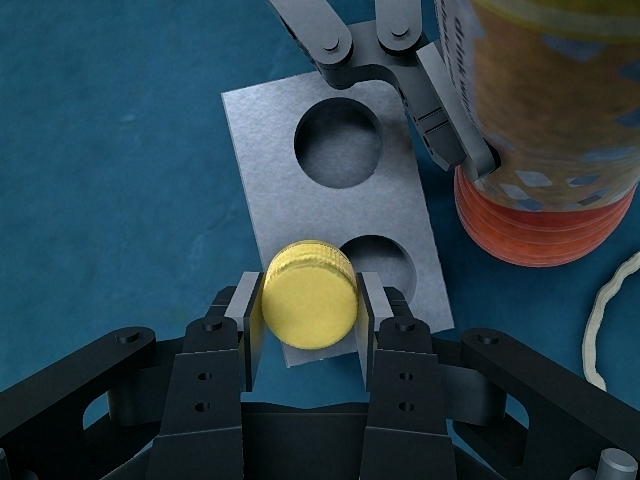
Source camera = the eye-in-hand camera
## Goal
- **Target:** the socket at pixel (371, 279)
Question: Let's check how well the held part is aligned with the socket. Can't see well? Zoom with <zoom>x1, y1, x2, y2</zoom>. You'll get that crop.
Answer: <zoom>110, 60, 450, 400</zoom>
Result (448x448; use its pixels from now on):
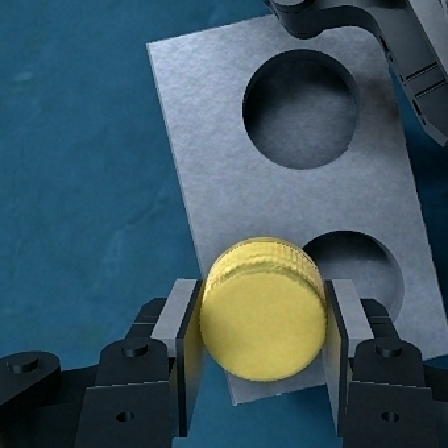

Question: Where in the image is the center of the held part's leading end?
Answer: (264, 293)

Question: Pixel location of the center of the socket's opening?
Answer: (344, 289)

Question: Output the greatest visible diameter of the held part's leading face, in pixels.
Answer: 117

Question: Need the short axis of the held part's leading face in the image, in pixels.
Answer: 109

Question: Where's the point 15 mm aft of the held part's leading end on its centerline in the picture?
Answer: (264, 316)

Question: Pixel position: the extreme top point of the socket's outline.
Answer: (344, 230)

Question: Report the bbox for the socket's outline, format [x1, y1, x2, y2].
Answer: [285, 230, 404, 349]

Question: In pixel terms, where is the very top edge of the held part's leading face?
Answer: (264, 237)

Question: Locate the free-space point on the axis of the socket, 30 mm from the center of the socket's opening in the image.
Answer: (359, 303)

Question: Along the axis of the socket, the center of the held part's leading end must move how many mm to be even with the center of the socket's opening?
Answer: Unclear from nearly end-on: about 0 to 18 mm. A side view would settle it.

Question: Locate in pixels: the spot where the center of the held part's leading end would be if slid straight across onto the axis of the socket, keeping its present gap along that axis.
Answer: (349, 294)

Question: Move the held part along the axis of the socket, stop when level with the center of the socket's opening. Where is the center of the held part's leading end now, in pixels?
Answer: (264, 288)

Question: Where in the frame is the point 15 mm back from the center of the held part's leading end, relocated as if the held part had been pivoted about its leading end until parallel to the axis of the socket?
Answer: (263, 300)

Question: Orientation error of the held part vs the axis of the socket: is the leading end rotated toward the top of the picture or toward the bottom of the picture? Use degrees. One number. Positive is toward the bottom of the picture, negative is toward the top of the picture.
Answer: -15.2

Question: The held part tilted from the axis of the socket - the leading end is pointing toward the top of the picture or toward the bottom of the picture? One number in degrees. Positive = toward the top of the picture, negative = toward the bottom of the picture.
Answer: +15.2
